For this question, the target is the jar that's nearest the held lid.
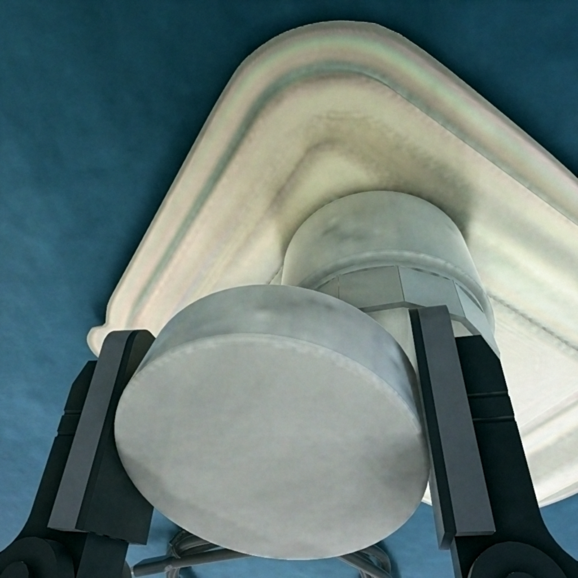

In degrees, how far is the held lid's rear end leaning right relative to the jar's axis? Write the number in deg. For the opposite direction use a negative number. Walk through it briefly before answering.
Leading end at (280, 401)
10 mm back along its center line: (271, 440)
If it were straight, that would be at (276, 444)
The difference has a component of 3.6 px left
At about 5.52 px/mm, that's 3.6 / 5.52 = 0.7 mm
Its rear end leans asin(0.7 / 10) = 4° that way, so its leading end points right
So: -4
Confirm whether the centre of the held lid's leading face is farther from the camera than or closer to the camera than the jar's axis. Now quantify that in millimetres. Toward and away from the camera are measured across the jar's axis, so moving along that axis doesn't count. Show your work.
Leading end at (280, 401), jar at (387, 388)
Gap along the axis ≈ 9.4 mm
Pushed straight on, it lands at (283, 366)
Its miss has a component of 22.2 px closer to the camera
Scale that way ≈ 3.24 px/mm
Offset = 22.2 / 3.24 = 6.9 mm
So: 6.9 mm closer
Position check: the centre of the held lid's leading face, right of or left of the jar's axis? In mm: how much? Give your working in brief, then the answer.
Leading end at (280, 401), jar at (387, 388)
Gap along the axis ≈ 9.4 mm
Pushed straight on, it lands at (283, 366)
Its miss has a component of 103.9 px left
Scale that way ≈ 4.7 px/mm
Offset = 103.9 / 4.7 = 22.1 mm
So: 22.1 mm left
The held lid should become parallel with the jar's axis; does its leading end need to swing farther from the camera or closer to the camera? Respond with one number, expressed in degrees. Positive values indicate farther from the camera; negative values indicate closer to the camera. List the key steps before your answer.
Leading end at (280, 401)
10 mm back along its center line: (271, 440)
If it were straight, that would be at (276, 444)
The difference has a component of 4.1 px closer to the camera
At about 3.45 px/mm, that's 4.1 / 3.45 = 1.2 mm
Its rear end leans asin(1.2 / 10) = 7° that way, so its leading end points farther from the camera
So: -7
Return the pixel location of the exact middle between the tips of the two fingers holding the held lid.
(278, 351)
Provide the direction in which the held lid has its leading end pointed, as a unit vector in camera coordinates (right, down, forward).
[0.13, -0.50, 0.85]
